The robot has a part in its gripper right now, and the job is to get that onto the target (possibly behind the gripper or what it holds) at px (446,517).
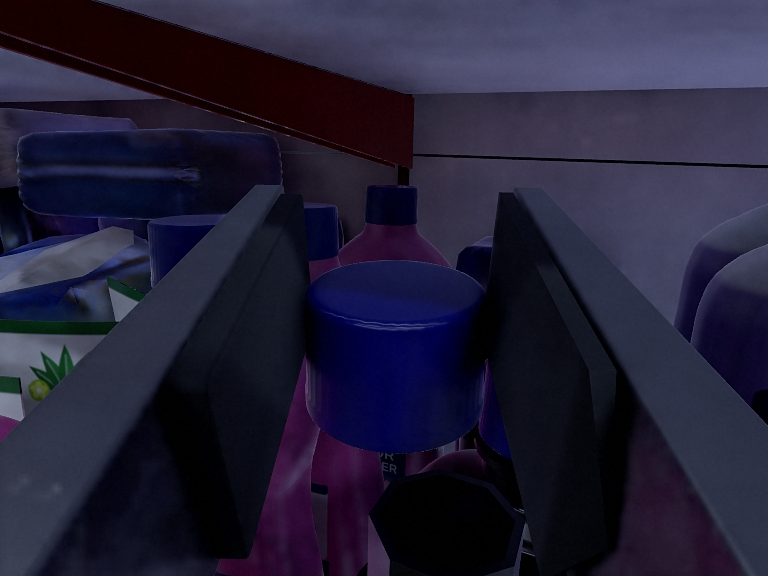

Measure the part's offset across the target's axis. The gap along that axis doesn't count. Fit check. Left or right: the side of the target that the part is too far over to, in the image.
Left
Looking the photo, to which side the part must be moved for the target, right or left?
Right
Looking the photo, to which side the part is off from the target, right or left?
Left
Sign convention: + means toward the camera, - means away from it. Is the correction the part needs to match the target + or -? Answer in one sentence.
The correction is +.
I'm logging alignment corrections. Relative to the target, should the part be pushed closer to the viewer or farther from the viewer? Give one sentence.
It should be pushed closer to the viewer.
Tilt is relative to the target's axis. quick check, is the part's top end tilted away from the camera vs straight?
no
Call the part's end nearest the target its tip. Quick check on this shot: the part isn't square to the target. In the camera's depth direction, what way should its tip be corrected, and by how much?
Toward the camera, 6°
